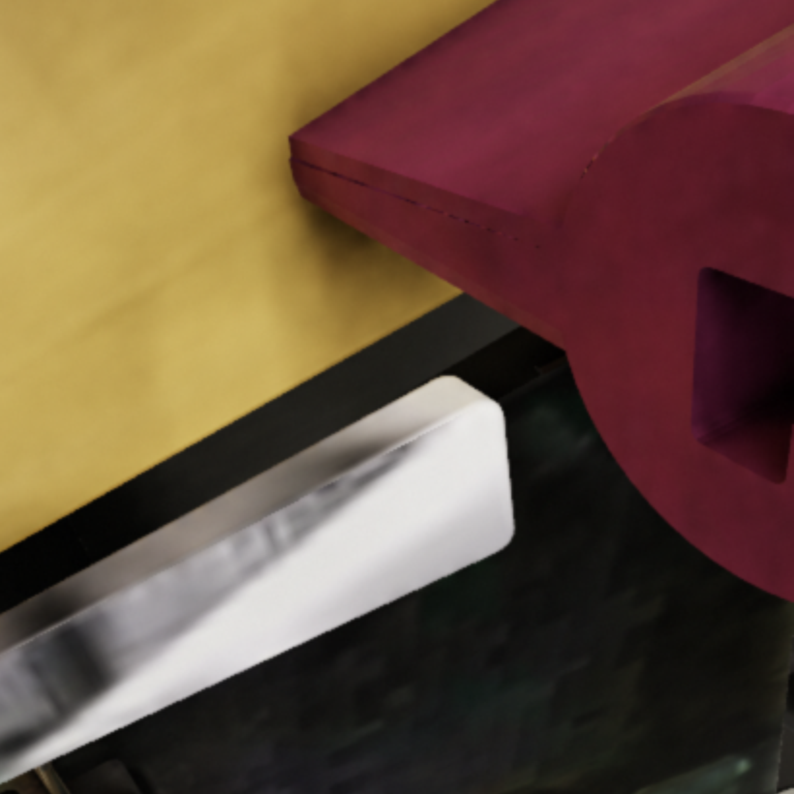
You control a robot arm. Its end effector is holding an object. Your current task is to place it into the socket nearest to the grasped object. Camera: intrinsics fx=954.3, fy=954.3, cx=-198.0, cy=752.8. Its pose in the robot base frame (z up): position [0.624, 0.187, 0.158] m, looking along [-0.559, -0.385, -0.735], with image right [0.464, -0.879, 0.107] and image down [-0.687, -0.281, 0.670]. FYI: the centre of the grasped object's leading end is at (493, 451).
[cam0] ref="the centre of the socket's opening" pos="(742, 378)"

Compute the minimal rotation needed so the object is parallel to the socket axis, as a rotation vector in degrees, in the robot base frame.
[2, 3, -2]
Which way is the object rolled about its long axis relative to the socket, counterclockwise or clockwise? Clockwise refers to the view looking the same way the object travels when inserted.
counterclockwise
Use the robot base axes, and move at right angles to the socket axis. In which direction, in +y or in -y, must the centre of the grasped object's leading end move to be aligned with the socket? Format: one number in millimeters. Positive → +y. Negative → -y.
-5
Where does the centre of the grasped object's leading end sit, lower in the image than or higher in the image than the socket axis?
higher
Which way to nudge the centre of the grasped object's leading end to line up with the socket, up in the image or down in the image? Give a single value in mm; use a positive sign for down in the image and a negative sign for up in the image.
+4
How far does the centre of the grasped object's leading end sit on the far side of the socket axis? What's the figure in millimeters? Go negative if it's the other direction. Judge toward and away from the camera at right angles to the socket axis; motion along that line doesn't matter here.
-4
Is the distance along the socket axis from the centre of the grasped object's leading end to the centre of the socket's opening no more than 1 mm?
no
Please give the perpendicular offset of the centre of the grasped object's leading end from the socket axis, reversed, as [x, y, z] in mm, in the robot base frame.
[-3.0, -5.2, 0.1]
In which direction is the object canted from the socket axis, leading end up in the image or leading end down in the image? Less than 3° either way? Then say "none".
none
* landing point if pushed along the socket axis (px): (746, 319)
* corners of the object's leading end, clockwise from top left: (454, 364), (504, 395), (531, 535), (484, 498)
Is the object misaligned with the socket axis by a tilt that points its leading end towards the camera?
yes
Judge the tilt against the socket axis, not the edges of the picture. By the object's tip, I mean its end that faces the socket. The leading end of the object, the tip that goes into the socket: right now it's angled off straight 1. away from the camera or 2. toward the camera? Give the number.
2
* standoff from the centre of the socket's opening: 20 mm
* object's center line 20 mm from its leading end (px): (273, 561)
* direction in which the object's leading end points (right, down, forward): [0.83, -0.43, -0.35]
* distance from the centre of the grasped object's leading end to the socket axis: 6 mm
